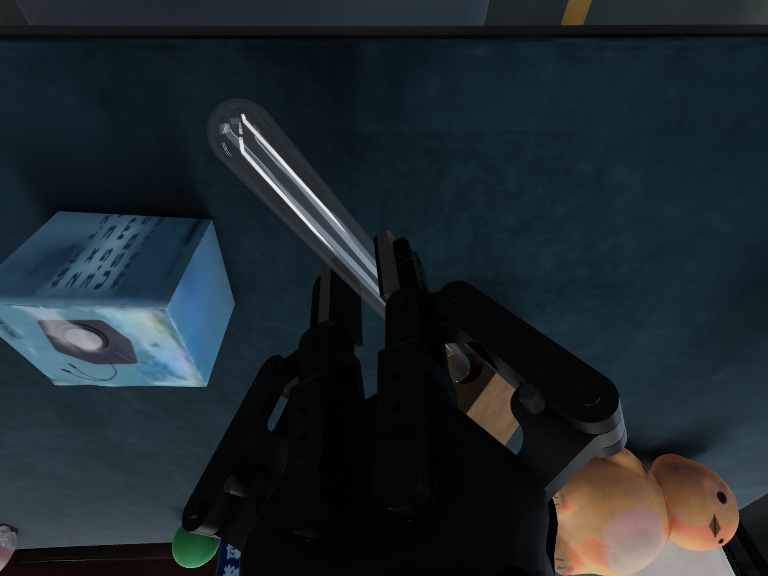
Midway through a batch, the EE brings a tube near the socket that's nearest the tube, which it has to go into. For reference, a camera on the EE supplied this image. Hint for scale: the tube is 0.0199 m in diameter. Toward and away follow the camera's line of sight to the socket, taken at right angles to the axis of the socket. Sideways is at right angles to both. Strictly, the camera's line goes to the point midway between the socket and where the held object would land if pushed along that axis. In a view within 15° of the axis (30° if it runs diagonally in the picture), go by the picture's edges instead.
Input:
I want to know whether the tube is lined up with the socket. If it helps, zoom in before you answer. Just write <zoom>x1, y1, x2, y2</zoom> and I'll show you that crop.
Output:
<zoom>410, 320, 510, 420</zoom>
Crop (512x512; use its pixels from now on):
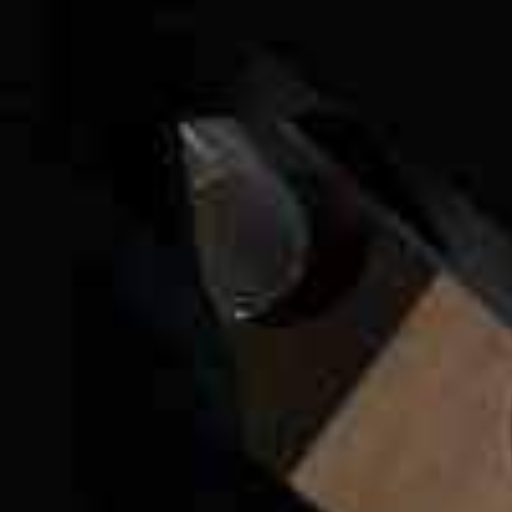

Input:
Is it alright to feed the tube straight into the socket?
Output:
Not yet. Swing the tube's back end 10 deg away from the camera, pivoting on its leading end. Shift the tube 0.0055 m right and 0.0051 m away from the camera. Then push it straight in.

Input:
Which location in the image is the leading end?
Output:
(232, 245)

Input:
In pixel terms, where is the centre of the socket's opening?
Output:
(290, 246)

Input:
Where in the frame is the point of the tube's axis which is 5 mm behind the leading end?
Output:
(219, 230)

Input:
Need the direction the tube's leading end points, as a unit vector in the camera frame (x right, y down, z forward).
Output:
[0.46, 0.51, 0.73]

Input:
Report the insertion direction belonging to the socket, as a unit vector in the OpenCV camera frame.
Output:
[0.53, 0.61, 0.59]

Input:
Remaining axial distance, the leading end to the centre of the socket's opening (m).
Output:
0.0142 m

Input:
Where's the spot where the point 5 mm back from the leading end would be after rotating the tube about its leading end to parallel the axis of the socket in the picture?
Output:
(215, 225)

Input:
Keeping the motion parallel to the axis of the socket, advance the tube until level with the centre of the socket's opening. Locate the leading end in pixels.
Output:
(278, 298)

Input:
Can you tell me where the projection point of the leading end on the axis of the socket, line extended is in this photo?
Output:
(244, 192)

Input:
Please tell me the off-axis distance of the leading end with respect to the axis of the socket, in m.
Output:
0.0075 m
